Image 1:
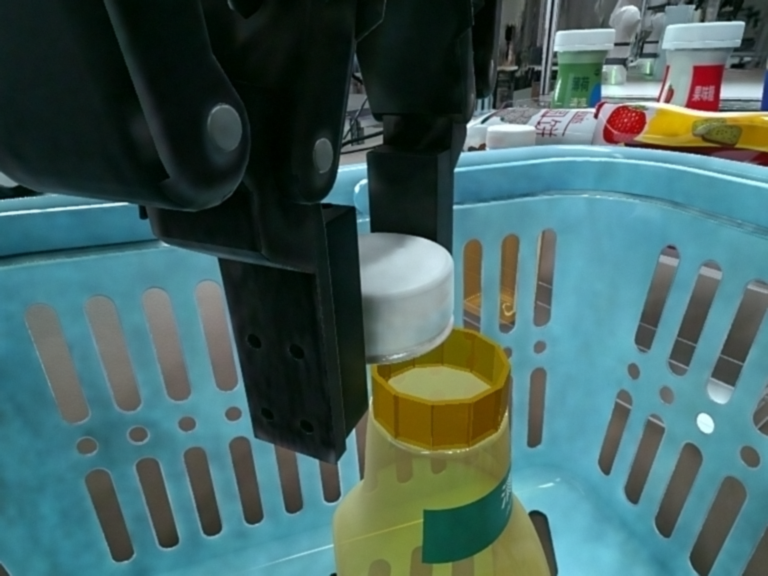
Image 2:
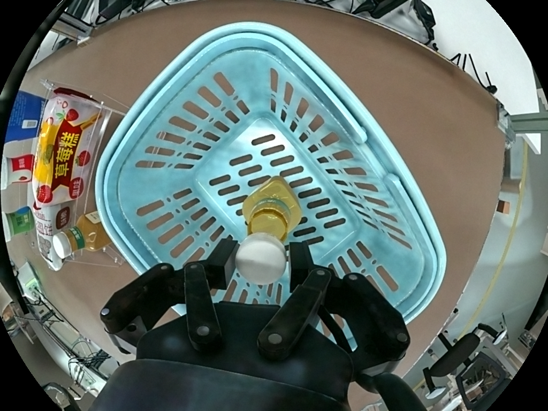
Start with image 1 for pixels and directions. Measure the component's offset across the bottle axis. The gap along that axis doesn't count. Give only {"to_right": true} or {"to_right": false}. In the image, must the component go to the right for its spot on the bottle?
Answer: {"to_right": true}

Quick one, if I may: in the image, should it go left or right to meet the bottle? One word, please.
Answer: right

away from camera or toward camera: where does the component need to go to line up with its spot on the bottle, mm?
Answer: toward camera, 10 mm

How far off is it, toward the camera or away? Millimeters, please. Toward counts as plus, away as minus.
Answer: -10 mm

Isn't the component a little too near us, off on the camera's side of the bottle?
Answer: No
